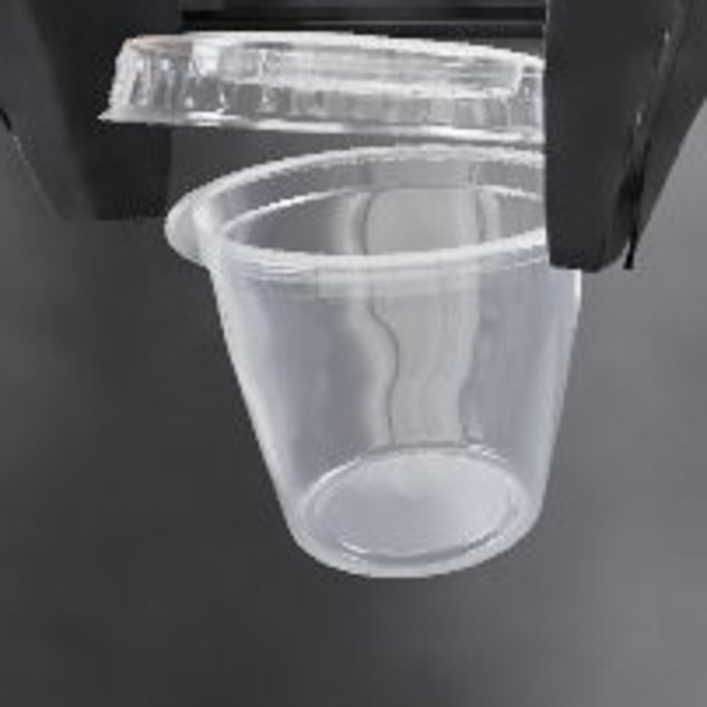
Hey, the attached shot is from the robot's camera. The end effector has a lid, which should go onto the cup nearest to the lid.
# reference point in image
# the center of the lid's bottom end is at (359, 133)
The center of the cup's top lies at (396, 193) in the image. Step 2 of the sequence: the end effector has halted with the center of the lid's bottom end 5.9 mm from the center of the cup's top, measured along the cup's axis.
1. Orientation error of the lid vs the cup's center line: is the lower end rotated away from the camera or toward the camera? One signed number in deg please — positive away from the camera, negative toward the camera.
-12

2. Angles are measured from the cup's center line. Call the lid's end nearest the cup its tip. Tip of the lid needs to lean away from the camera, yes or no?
Yes

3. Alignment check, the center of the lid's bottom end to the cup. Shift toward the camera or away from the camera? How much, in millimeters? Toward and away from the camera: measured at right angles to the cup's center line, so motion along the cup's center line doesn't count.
1.4 mm toward

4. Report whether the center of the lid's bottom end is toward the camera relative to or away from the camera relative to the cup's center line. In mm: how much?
1.4 mm away

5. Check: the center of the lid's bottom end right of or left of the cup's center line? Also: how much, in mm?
3.2 mm left

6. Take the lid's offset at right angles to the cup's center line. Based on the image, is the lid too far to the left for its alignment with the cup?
Yes

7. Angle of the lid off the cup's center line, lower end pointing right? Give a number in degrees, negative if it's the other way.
-6
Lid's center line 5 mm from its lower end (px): (361, 81)
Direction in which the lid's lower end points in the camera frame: [-0.06, 0.99, 0.10]
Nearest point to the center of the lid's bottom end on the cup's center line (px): (392, 134)
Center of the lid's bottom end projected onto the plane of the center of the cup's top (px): (364, 191)
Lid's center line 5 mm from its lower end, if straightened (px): (356, 82)
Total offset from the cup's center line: 3.4 mm
